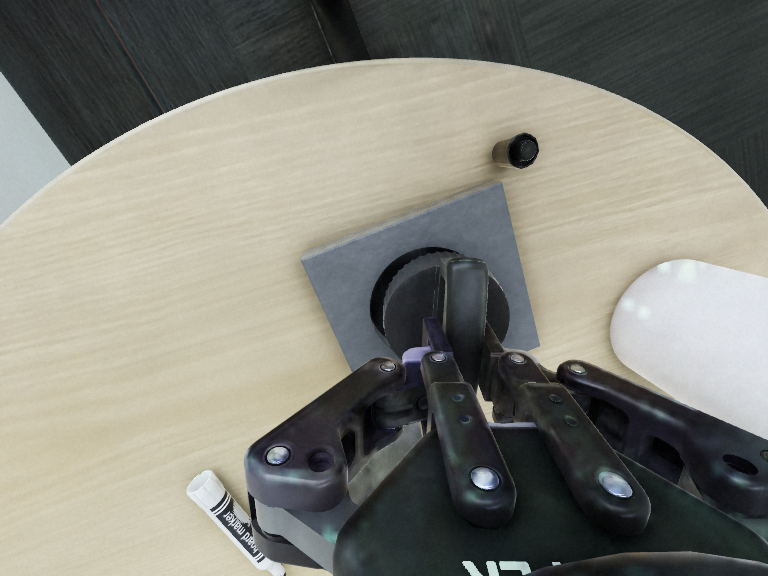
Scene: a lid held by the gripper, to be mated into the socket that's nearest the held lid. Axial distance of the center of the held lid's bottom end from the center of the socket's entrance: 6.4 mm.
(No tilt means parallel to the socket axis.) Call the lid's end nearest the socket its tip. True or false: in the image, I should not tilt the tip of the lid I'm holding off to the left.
False
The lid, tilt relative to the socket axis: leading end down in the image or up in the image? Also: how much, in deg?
4.1 degrees up
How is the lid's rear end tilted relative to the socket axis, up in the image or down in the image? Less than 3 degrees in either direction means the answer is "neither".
down
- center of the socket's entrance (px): [429, 305]
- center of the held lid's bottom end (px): [441, 306]
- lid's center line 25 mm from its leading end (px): [447, 326]
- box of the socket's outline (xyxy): [370, 247, 486, 359]
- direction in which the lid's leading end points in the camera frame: [0.01, -0.38, 0.93]
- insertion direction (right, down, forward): [-0.13, -0.31, 0.94]
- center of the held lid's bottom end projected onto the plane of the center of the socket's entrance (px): [438, 302]
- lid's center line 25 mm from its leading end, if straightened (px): [454, 323]
